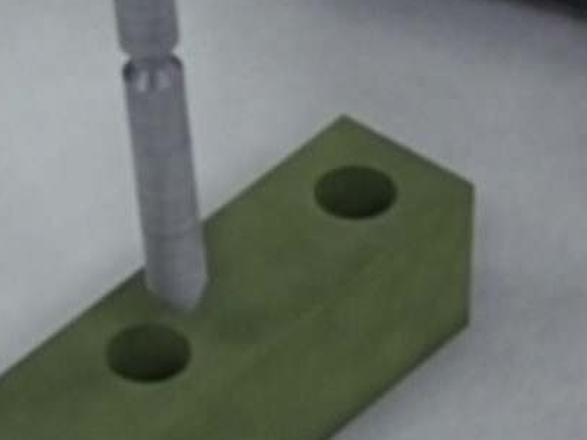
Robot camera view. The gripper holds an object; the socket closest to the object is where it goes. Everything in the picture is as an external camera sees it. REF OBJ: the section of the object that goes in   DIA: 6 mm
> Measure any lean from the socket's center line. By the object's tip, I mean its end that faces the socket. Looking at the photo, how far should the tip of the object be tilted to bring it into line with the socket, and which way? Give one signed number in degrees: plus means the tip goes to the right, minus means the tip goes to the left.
-4°
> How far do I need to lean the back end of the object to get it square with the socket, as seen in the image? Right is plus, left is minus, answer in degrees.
4°
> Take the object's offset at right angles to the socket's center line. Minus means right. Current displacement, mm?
-3.3 mm
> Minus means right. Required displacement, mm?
3.3 mm
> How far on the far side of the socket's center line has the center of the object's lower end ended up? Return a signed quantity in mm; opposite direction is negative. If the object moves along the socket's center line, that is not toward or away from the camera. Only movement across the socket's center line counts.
-0.2
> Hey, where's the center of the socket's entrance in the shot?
(147, 353)
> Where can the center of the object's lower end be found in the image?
(179, 305)
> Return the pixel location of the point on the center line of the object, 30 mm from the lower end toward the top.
(153, 74)
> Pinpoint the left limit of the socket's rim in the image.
(104, 354)
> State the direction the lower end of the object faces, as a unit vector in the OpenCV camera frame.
[0.11, 0.75, 0.65]
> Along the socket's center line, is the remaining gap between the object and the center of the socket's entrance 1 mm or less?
no
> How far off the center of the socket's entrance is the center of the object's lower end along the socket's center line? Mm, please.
6.7 mm
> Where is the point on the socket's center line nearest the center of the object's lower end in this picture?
(146, 304)
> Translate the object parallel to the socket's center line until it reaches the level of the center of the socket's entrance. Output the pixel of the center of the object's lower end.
(180, 354)
